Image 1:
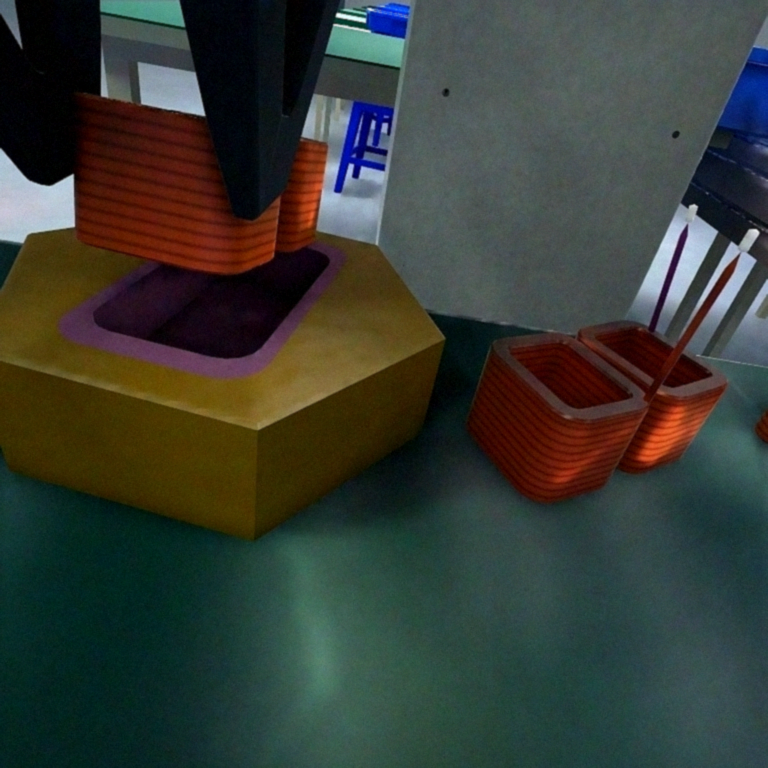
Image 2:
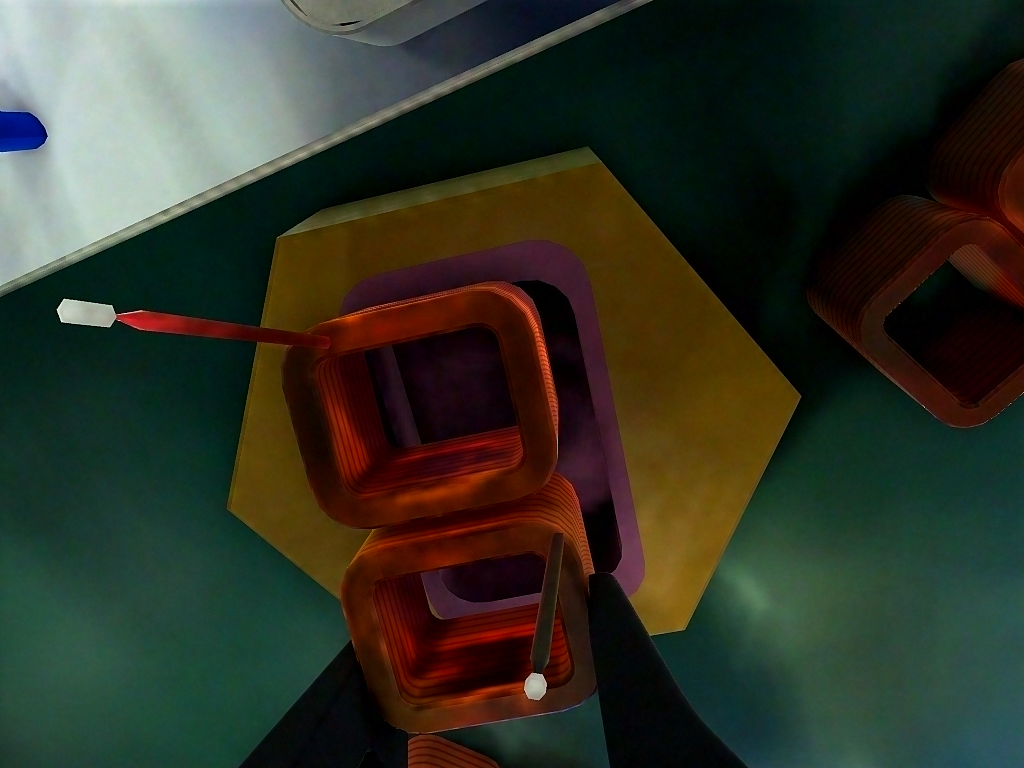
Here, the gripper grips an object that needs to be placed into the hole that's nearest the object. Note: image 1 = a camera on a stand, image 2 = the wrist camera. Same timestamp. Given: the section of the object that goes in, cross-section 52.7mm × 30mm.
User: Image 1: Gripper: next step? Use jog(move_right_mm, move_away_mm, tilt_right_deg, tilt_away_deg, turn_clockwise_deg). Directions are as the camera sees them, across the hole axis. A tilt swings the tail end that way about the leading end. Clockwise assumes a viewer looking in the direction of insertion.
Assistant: jog(2.6, -4.1, -5, -11, 0)

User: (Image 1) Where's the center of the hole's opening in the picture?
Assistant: [229, 282]

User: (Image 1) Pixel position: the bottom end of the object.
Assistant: [215, 240]

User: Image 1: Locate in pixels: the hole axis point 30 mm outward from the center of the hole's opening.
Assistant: [228, 128]

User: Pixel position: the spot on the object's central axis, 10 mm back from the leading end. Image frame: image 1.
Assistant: [219, 190]

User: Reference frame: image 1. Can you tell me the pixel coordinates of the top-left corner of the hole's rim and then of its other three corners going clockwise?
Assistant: [74, 321], [218, 226], [336, 255], [246, 366]

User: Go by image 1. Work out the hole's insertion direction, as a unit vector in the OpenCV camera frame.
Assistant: [-0.16, 0.80, 0.57]

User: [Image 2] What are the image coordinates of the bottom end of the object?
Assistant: [469, 470]

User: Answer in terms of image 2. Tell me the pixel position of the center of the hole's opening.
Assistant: [502, 456]

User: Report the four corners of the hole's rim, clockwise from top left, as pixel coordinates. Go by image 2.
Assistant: [356, 316], [565, 271], [628, 577], [450, 608]

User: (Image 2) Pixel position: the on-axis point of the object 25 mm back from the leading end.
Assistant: [441, 535]

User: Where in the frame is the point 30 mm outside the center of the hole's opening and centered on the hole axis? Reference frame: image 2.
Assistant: [494, 574]

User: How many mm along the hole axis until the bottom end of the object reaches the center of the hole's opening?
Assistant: 7 mm

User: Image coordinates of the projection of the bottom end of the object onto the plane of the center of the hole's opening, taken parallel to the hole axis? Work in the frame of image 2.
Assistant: [472, 447]

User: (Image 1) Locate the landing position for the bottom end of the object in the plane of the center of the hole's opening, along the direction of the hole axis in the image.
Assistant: [216, 273]

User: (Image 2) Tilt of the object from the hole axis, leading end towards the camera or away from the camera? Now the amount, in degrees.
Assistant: 11° away
